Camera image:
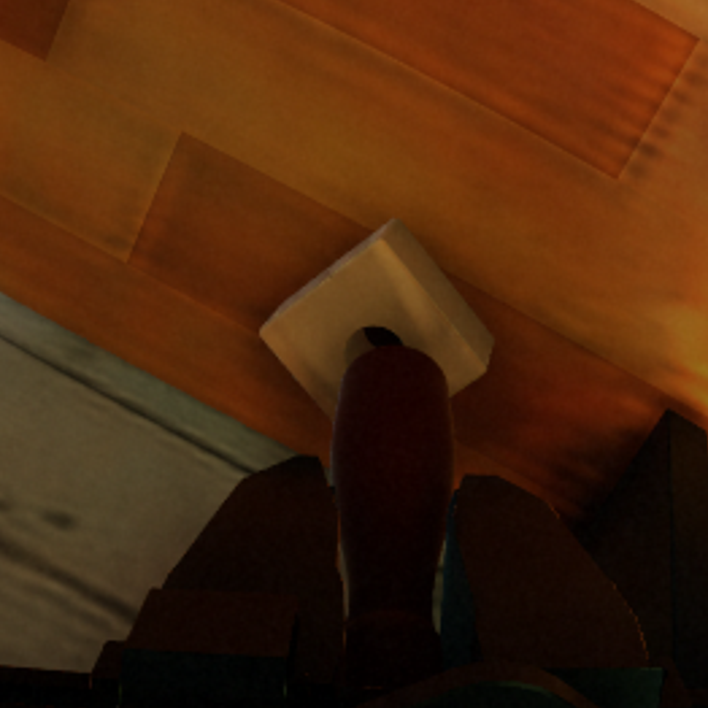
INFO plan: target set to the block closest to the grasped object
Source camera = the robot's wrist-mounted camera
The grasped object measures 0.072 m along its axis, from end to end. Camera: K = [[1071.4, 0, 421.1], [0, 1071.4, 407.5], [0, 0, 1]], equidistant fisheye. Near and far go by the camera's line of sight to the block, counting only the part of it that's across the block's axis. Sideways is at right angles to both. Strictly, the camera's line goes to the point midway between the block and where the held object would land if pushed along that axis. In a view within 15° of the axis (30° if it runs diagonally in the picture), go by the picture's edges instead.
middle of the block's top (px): (370, 351)
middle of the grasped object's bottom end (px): (394, 388)
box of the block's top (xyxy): [255, 236, 488, 458]
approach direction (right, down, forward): [0.15, -0.40, 0.91]
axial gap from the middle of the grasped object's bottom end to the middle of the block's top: 16 mm
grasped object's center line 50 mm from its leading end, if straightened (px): (321, 549)
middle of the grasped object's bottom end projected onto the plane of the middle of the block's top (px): (410, 353)
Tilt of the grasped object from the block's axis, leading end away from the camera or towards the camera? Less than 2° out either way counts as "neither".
towards
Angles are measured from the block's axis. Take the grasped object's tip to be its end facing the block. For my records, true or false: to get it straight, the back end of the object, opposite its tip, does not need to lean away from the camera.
True
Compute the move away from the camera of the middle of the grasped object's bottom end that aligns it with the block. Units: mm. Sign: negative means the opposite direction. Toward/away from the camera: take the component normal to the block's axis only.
3
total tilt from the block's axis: 15.3°
